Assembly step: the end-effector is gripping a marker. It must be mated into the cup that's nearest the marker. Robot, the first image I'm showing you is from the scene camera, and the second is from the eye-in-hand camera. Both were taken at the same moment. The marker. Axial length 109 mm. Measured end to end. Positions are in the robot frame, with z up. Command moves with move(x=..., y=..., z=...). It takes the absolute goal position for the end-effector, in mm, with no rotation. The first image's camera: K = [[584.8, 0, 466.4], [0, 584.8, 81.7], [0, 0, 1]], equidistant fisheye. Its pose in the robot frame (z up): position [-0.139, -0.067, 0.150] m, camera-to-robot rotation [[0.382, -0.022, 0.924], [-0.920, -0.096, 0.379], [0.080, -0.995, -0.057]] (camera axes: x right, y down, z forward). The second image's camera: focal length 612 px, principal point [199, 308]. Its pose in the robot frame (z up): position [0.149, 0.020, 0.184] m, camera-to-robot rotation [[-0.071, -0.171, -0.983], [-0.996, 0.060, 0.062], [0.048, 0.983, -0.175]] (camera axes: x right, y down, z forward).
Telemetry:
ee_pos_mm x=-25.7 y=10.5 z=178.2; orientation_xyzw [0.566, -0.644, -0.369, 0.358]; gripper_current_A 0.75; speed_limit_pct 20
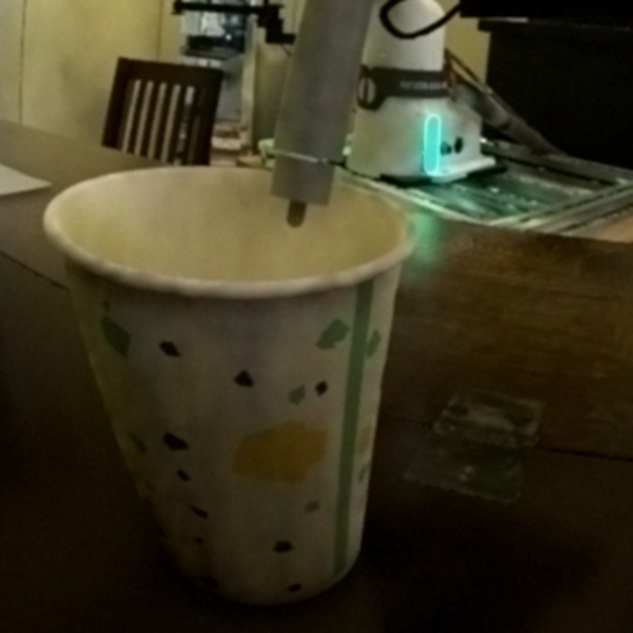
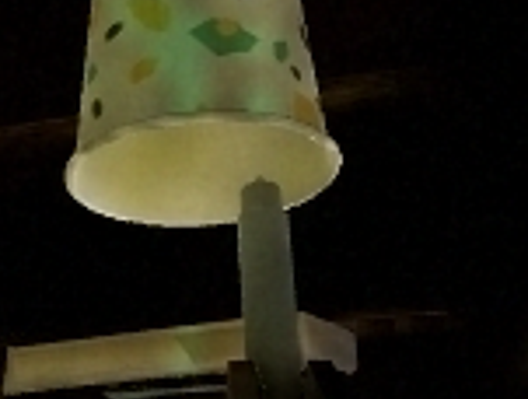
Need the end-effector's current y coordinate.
10.5 mm

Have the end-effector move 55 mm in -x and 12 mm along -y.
move(x=-80.7, y=-1.5, z=178.2)
